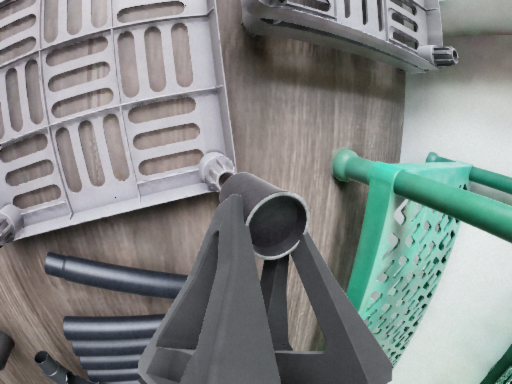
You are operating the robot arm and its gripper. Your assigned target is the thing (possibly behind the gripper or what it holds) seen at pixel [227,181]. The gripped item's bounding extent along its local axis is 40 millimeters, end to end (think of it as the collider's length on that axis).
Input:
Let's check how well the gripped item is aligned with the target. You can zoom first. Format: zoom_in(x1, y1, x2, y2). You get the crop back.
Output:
zoom_in(190, 140, 290, 240)
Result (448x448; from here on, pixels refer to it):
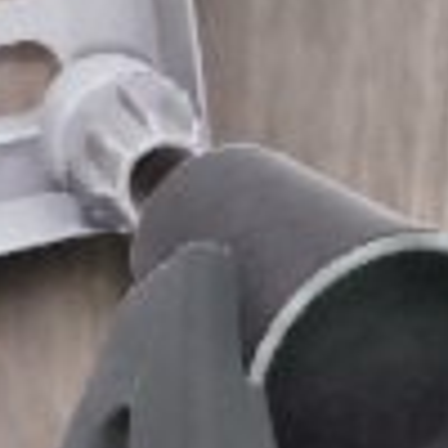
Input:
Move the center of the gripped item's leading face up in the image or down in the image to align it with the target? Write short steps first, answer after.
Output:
Leading end at (226, 240), target at (168, 185)
Gap along the axis ≈ 31.7 mm
Pushed straight on, it lands at (154, 172)
Its miss has a component of 14.7 px up in the image
Scale that way ≈ 7.05 px/mm
Offset = 14.7 / 7.05 = 2.1 mm
So: Down
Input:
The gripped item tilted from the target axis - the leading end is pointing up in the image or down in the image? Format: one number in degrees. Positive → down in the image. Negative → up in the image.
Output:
-2
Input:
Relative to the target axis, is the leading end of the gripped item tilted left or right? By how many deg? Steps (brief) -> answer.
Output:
Leading end at (226, 240)
30 mm back along its center line: (345, 346)
If it were straight, that would be at (331, 340)
The difference has a component of 14.8 px right
At about 10.56 px/mm, that's 14.8 / 10.56 = 1.4 mm
Its tail end leans asin(1.4 / 30) = 3° that way, so its leading end points left
So: 3 deg left
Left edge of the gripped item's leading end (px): (128, 254)
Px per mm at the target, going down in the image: 7.0
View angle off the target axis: 21 deg
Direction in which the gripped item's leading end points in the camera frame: [-0.41, -0.31, 0.86]
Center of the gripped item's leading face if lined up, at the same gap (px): (241, 256)
